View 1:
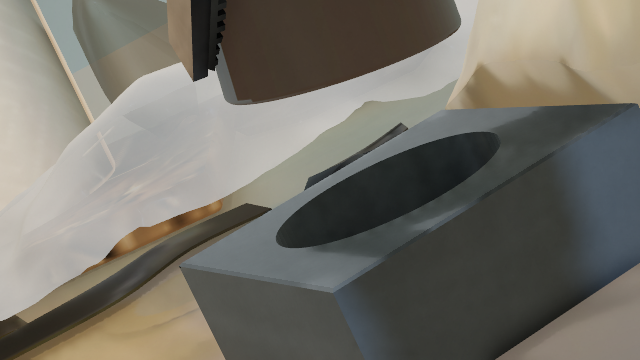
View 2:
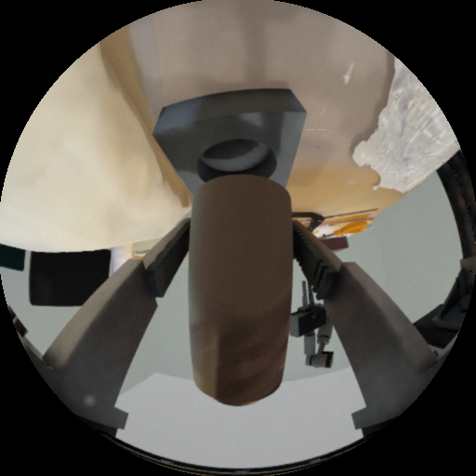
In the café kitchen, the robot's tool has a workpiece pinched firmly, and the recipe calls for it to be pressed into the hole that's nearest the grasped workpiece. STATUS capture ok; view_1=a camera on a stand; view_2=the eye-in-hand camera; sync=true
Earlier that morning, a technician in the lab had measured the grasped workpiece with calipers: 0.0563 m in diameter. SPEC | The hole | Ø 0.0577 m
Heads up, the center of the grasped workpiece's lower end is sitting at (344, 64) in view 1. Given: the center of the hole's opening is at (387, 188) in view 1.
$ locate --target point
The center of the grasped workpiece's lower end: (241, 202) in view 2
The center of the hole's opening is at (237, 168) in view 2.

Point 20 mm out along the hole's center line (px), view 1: (351, 112)
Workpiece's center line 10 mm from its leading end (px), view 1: (330, 23)
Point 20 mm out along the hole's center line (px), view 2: (239, 192)
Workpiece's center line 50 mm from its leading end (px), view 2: (240, 292)
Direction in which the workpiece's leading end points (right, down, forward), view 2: [0.02, -0.96, 0.27]
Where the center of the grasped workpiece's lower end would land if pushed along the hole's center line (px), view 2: (236, 160)
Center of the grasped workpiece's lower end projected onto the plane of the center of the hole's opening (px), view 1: (402, 190)

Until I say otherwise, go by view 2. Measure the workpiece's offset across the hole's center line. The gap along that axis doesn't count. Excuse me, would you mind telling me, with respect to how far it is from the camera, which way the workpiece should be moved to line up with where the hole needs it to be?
Farther from the camera

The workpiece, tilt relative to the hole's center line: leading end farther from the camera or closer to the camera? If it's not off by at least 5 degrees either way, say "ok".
ok

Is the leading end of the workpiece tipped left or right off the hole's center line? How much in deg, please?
Right, 7 degrees
